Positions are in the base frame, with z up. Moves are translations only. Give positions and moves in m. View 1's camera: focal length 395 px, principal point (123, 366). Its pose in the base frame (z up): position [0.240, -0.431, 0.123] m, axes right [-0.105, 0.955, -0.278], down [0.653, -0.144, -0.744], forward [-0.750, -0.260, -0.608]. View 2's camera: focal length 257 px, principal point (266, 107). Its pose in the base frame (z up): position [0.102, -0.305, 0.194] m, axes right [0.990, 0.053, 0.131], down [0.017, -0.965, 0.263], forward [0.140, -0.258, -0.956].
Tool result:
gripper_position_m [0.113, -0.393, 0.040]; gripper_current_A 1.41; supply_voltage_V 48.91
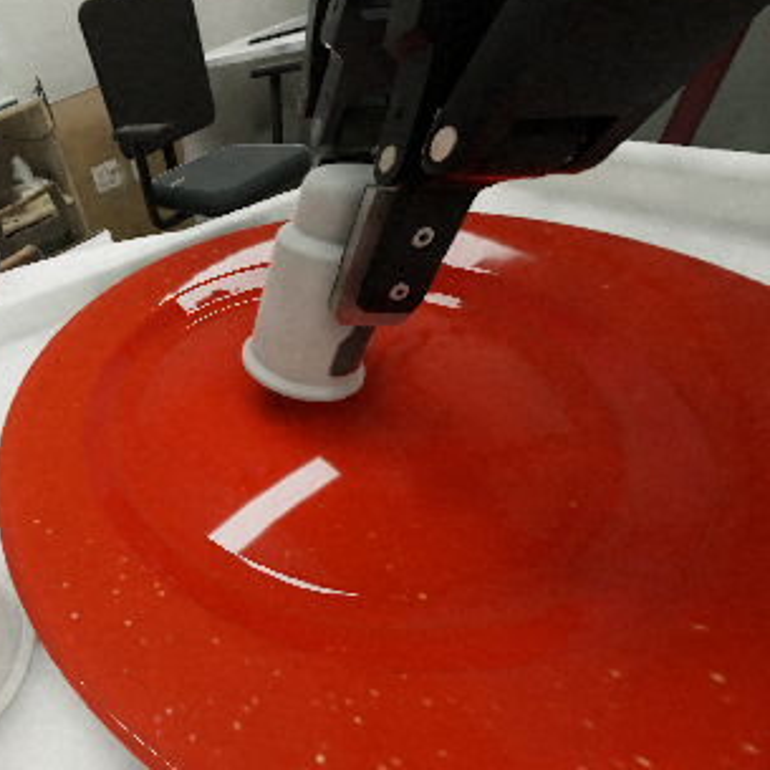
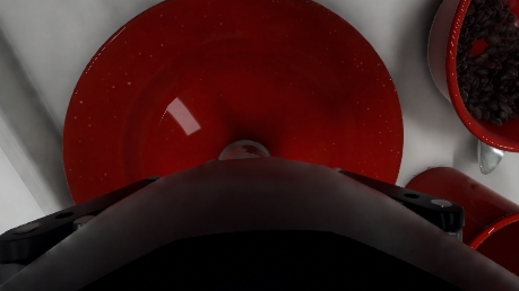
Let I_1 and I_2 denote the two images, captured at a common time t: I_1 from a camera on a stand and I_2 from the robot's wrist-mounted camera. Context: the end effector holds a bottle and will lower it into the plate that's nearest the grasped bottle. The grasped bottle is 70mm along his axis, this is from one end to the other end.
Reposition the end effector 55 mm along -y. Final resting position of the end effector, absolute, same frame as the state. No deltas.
[0.113, -0.448, 0.040]
